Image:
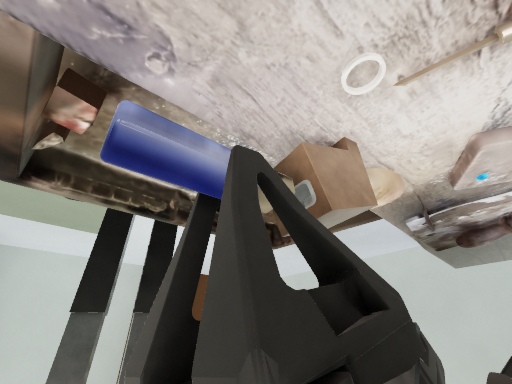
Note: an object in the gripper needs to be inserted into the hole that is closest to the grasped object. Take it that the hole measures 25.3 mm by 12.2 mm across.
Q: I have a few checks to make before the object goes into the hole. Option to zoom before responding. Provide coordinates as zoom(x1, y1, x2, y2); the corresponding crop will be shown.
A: zoom(130, 80, 380, 330)
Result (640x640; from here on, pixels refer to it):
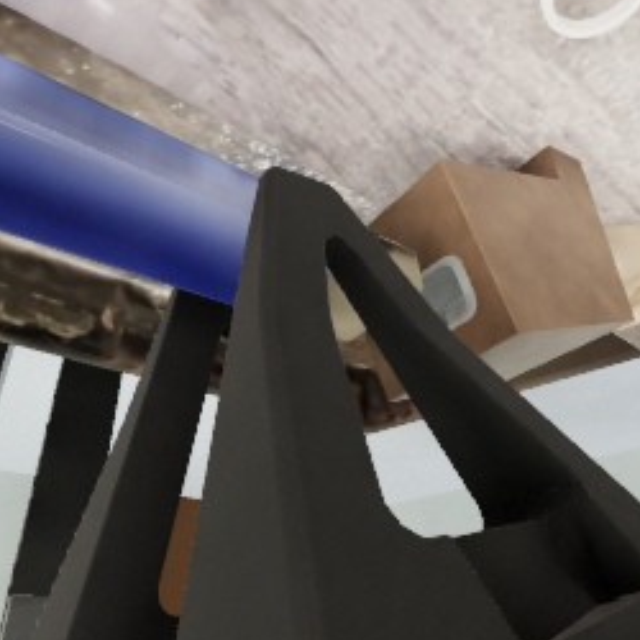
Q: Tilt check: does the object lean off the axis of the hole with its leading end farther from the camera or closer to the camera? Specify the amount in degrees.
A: 0°
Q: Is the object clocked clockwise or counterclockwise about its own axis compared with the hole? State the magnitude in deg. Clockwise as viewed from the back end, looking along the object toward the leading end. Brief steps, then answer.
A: Across its leading end, its midline runs from [346, 324] to [423, 269]
Matched to the hole, that would run from [345, 321] to [424, 272]
So it's rolled about 4° counterclockwise
=> 4° counterclockwise
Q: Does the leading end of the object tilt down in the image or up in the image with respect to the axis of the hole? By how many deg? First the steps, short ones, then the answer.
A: Leading end at [382, 298]
50 mm back along its center line: [159, 207]
If it were straight, that would be at [148, 306]
The difference has a component of 99.8 px up in the image
At about 6.38 px/mm, that's 99.8 / 6.38 = 15.6 mm
Its back end leans asin(15.6 / 50) = 18° that way, so its leading end points down in the image
=> 18° down
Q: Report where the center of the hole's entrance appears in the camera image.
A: [419, 311]
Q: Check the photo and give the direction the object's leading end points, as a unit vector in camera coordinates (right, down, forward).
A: [0.77, 0.30, 0.57]
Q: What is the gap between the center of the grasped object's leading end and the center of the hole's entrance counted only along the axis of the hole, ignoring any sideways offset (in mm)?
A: 11.9
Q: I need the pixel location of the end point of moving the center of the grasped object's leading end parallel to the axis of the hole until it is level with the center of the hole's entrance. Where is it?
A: [421, 297]
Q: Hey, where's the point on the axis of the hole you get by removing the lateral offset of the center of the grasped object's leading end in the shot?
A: [380, 313]
